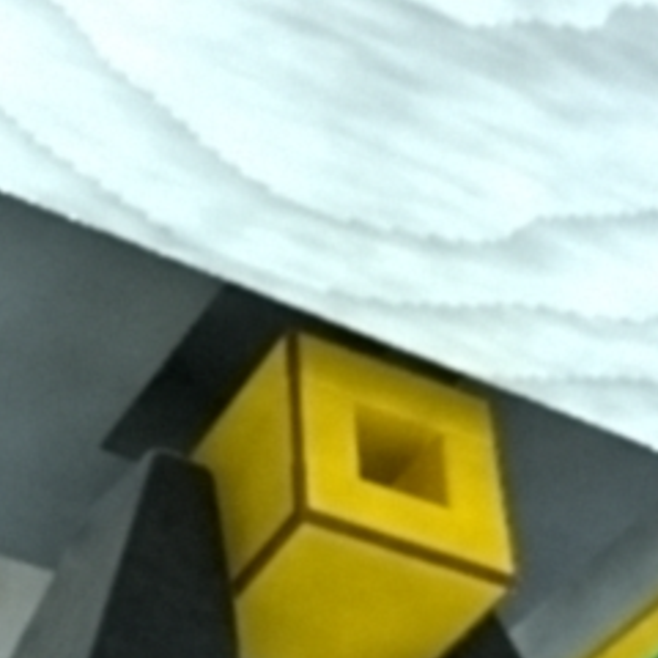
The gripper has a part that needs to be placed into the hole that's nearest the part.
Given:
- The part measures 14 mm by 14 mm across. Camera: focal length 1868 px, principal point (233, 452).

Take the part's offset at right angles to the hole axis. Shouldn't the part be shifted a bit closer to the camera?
No
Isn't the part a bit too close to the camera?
Yes
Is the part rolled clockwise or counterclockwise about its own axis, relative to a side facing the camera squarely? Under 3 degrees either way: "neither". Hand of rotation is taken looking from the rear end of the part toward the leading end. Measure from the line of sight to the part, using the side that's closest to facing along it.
clockwise
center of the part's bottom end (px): (334, 432)
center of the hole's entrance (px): (279, 410)
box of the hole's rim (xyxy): [96, 277, 468, 525]
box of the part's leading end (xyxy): [179, 322, 495, 530]
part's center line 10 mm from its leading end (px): (343, 563)
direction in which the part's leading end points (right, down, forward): [-0.02, -0.75, 0.66]
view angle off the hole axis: 48 degrees
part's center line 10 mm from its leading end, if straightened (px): (347, 563)
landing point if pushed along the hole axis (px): (329, 386)
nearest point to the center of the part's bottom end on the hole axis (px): (282, 456)
